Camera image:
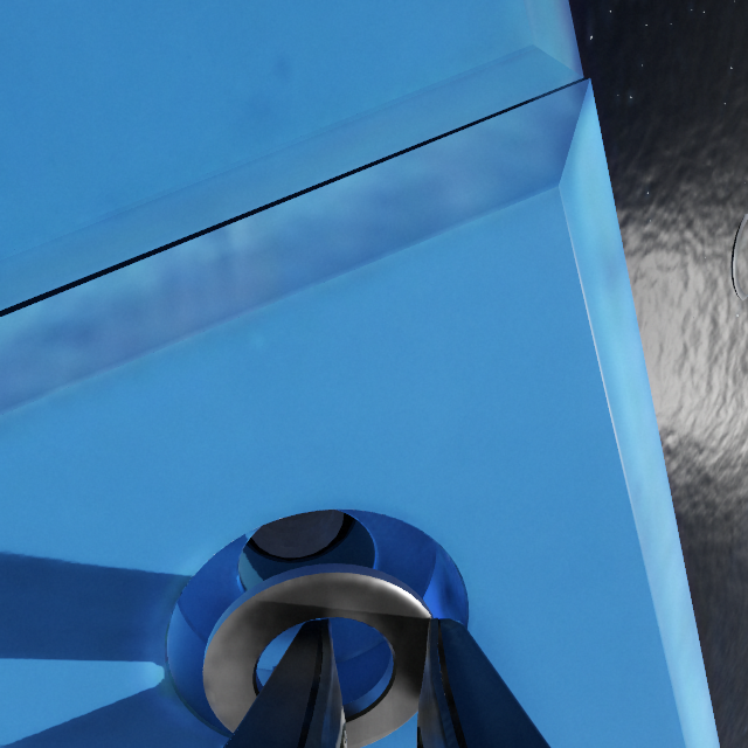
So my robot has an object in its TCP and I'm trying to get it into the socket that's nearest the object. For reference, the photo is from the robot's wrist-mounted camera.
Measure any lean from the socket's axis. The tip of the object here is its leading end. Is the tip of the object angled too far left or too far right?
Too far right
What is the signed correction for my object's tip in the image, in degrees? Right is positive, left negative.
-3°
